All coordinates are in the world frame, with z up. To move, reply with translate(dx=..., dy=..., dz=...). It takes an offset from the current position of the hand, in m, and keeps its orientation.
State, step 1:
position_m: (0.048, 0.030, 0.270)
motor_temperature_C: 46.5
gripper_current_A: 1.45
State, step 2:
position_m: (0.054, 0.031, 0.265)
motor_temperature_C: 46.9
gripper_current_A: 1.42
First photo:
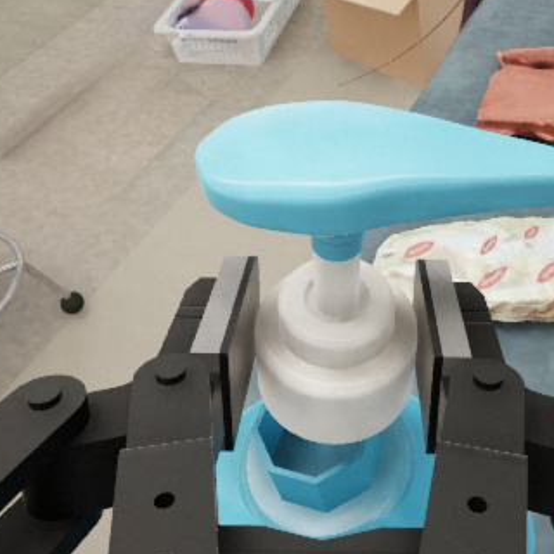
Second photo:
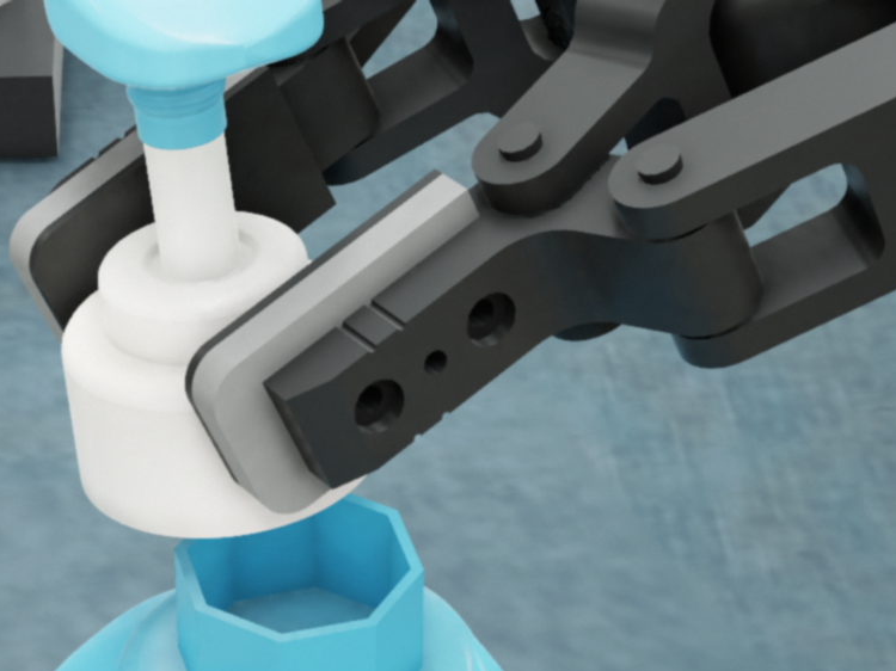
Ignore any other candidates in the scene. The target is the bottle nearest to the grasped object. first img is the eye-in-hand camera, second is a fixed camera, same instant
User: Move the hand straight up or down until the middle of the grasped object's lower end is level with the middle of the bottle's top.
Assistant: translate(dx=0.000, dy=0.000, dz=-0.013)
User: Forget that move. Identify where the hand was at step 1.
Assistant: (0.048, 0.030, 0.270)
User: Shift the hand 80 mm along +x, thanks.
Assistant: translate(dx=0.080, dy=0.000, dz=0.000)
